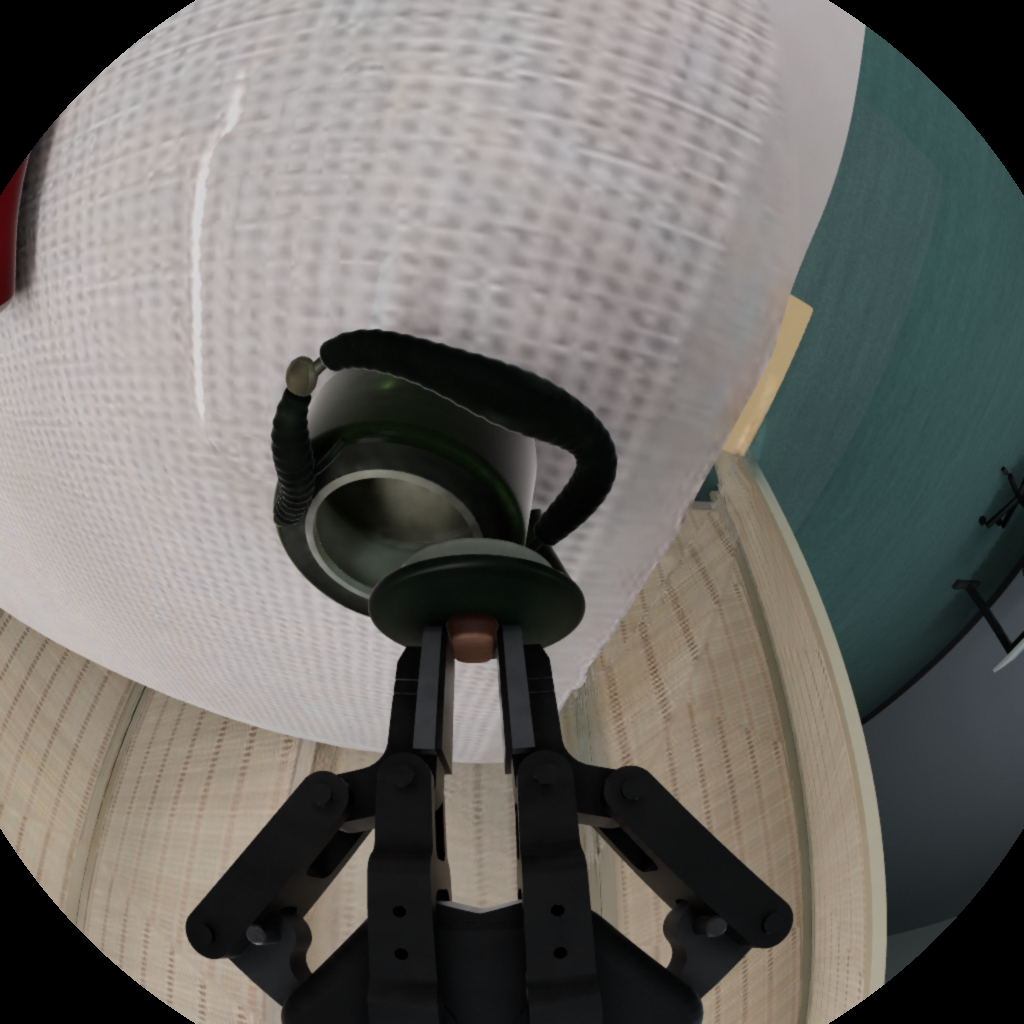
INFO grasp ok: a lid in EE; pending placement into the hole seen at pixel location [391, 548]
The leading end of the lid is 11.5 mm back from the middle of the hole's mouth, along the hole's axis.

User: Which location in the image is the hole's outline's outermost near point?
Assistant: x=396, y=479
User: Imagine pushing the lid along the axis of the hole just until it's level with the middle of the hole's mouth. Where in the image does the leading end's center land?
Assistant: x=477, y=556
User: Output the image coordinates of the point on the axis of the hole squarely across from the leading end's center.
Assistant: x=385, y=574
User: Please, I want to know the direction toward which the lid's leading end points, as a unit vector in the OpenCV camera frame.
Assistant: [-0.05, -0.76, 0.65]
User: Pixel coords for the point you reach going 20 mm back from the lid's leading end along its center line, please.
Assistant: x=477, y=645
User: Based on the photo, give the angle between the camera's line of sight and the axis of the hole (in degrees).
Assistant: 45°
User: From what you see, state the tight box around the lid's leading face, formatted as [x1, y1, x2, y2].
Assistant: [398, 535, 554, 617]
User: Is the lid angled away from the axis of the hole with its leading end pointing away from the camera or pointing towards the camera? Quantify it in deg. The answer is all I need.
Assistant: towards, 10°
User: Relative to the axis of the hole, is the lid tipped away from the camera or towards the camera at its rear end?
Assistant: away
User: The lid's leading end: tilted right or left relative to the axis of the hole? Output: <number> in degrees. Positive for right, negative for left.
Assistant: -4
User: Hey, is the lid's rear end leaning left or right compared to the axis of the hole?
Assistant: right
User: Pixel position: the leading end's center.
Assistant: x=476, y=583
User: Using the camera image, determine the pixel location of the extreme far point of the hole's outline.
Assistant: x=389, y=601
